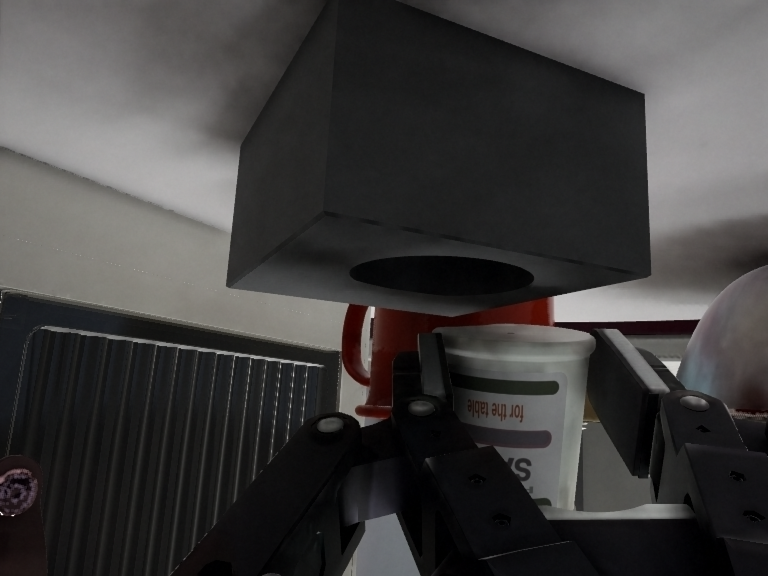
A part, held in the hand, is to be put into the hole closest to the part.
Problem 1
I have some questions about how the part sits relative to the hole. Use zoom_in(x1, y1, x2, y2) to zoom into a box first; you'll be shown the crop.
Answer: zoom_in(280, 136, 720, 576)
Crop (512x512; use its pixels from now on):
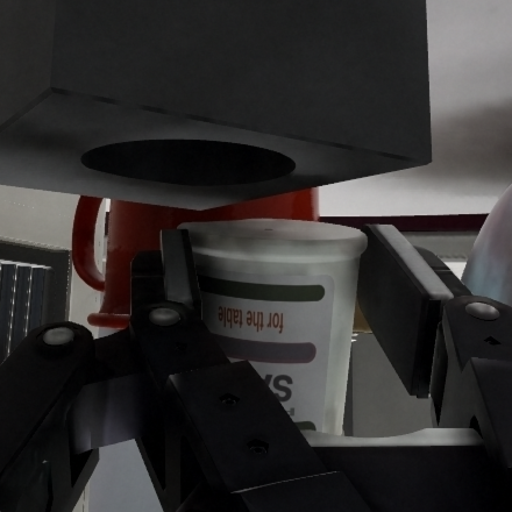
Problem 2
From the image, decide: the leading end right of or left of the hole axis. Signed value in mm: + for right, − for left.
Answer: 19
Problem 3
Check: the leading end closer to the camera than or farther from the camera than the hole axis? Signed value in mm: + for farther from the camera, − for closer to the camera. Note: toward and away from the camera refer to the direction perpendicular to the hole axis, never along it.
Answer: 24
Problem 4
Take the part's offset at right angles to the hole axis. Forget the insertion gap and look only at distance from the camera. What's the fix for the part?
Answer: Move it toward the camera.
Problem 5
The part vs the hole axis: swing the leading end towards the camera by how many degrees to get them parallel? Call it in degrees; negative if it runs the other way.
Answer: -15
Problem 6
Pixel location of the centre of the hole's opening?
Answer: [186, 165]
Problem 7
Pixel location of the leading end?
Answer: [269, 226]
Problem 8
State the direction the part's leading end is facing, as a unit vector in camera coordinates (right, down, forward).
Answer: [0.02, -1.00, -0.06]
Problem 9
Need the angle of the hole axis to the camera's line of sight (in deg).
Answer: 78
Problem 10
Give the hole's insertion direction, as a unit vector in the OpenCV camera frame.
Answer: [0.05, -0.98, 0.19]
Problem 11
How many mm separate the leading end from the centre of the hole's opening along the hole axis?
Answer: 9 mm
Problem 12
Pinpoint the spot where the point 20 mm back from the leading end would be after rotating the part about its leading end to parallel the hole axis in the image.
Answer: [268, 310]
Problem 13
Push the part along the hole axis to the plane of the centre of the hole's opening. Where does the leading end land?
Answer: [269, 188]
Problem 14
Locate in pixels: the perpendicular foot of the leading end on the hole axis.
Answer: [185, 208]
